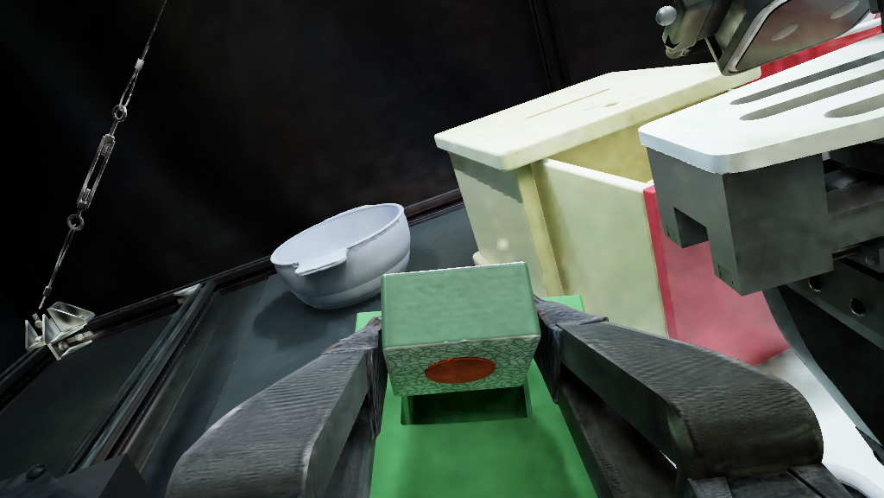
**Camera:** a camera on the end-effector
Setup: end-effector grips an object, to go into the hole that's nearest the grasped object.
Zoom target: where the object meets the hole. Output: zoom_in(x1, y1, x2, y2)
zoom_in(290, 210, 570, 490)
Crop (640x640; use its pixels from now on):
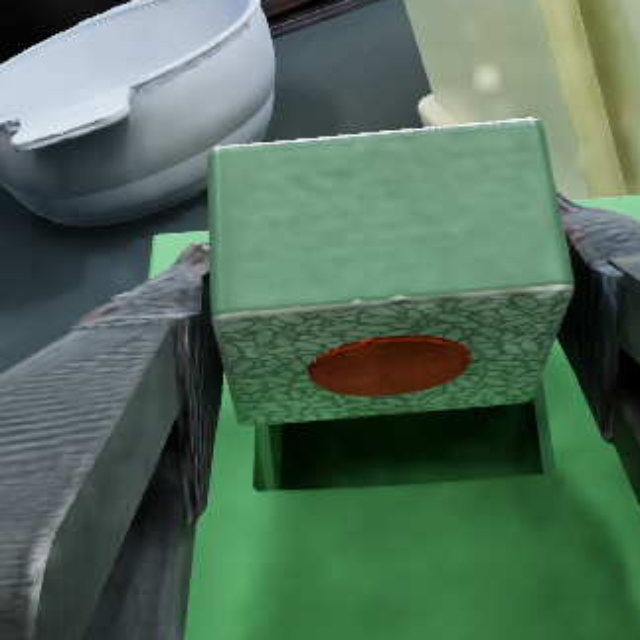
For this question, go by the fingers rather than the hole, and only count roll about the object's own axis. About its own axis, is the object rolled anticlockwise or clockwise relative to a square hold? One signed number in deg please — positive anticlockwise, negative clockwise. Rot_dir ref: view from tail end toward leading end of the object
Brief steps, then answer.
Across its leading end, its midline runs from [235, 347] to [519, 322]
Square in the fingers, that would run from [235, 349] to [519, 320]
So it's rolled about 1° clockwise
Answer: -1
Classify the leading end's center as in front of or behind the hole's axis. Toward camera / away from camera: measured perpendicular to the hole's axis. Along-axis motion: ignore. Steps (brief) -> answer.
Leading end at [377, 335], hole at [398, 402]
Gap along the axis ≈ 9.3 mm
Pushed straight in, it lands at [384, 370]
Its miss has a component of 33.8 px away from the viewer
Scale that way ≈ 6.69 px/mm
Offset = 33.8 / 6.69 = 5.1 mm
Answer: Behind
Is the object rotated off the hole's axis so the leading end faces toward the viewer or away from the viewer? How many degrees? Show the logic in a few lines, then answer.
Leading end at [377, 335]
30 mm back along its center line: [378, 239]
If it were straight, that would be at [353, 194]
The difference has a component of 44.9 px toward the viewer
At about 7.25 px/mm, that's 44.9 / 7.25 = 6.2 mm
Its tail end leans asin(6.2 / 30) = 12° that way, so its leading end points away from the viewer
Answer: Away, 12°
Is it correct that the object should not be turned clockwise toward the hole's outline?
No
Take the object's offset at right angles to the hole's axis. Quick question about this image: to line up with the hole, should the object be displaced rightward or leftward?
It should be displaced rightward.
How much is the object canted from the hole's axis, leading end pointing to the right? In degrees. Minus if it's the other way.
-4
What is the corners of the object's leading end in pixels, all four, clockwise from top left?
[232, 270], [506, 247], [533, 403], [237, 430]
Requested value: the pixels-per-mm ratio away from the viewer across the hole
6.8
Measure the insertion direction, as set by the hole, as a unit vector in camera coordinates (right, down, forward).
[0.11, 0.68, 0.73]
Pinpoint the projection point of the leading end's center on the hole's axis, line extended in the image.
[393, 367]
